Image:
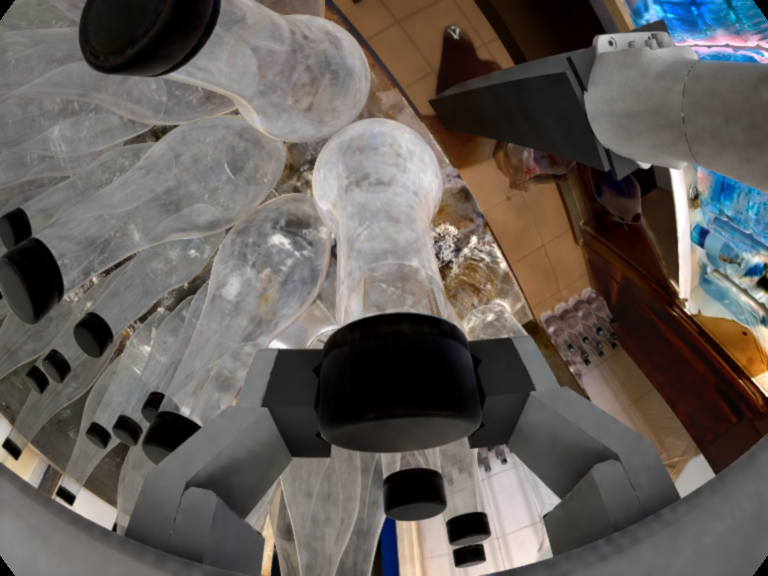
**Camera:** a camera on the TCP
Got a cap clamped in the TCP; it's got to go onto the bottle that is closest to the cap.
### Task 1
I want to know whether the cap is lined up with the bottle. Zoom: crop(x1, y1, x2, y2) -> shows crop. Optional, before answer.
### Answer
crop(300, 210, 570, 480)
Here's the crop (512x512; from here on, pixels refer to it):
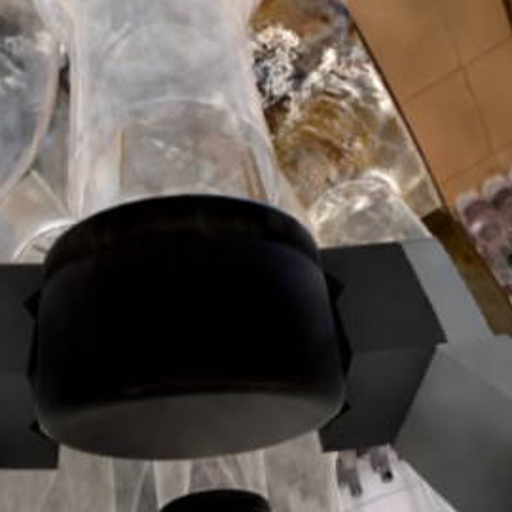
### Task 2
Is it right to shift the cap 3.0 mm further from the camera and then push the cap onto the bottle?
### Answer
Not yet. Swing the cap's tail end 19° nearer to the camera, pivoting on its leading end. Then make that move, and slide it straight on.
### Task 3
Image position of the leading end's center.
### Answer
[181, 274]
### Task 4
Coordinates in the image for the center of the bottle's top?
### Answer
[181, 257]
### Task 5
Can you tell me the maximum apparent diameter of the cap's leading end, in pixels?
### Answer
276
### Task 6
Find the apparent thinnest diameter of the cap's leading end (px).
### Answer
136
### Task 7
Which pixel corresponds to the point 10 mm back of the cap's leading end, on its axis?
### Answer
[187, 360]
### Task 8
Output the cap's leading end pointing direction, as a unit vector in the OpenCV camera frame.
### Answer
[-0.04, -0.76, 0.65]
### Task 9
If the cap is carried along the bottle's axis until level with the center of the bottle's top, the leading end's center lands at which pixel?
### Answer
[177, 237]
